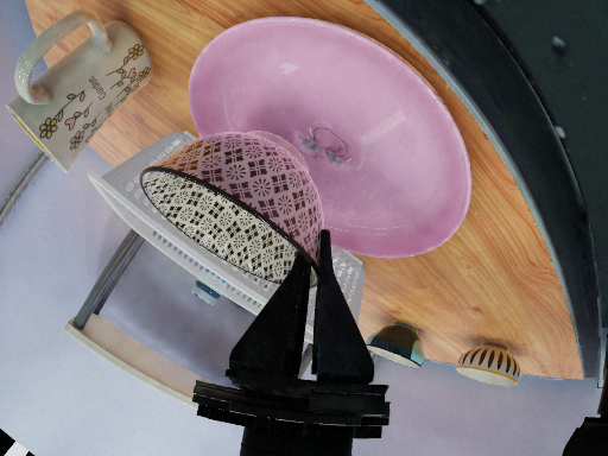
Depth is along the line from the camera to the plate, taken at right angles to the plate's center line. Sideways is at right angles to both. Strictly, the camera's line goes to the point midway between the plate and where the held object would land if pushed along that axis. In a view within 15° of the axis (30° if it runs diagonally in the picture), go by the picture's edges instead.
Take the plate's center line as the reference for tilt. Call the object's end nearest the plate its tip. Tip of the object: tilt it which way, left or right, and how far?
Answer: 4° to the right
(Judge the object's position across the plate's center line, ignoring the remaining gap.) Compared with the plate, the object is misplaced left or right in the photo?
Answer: Left
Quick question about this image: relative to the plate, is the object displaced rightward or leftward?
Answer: It's displaced leftward.
